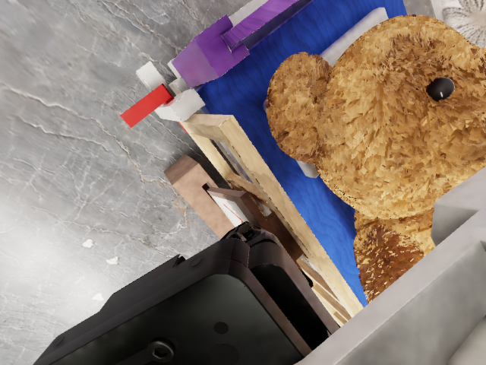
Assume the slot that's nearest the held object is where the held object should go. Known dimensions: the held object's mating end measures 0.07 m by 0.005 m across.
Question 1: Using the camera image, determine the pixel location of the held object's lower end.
(233, 221)

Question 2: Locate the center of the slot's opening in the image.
(228, 212)

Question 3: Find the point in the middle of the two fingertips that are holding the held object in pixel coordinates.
(256, 252)

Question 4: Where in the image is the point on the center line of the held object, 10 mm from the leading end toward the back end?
(237, 223)

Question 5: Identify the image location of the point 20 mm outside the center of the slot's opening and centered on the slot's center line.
(236, 220)

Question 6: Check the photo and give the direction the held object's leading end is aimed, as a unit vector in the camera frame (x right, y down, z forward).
[-0.33, -0.02, 0.94]

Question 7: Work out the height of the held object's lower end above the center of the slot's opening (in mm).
21.0 mm

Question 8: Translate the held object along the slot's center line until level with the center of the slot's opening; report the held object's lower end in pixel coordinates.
(225, 213)

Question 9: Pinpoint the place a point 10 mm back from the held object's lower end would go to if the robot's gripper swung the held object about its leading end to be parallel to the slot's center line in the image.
(238, 225)

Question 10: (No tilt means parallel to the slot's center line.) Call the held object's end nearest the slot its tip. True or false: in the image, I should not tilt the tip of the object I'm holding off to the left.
False

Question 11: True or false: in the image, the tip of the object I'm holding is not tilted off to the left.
True

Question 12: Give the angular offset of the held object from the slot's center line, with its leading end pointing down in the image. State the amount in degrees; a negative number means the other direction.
+12.2

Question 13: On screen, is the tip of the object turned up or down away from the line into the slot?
down

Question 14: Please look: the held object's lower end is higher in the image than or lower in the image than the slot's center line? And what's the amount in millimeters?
Lower, 0.2 mm

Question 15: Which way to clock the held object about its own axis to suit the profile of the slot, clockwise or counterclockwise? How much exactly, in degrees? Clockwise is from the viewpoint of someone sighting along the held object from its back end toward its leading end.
Counterclockwise, 4.2°

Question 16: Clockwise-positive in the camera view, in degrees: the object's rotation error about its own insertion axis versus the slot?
4.2°
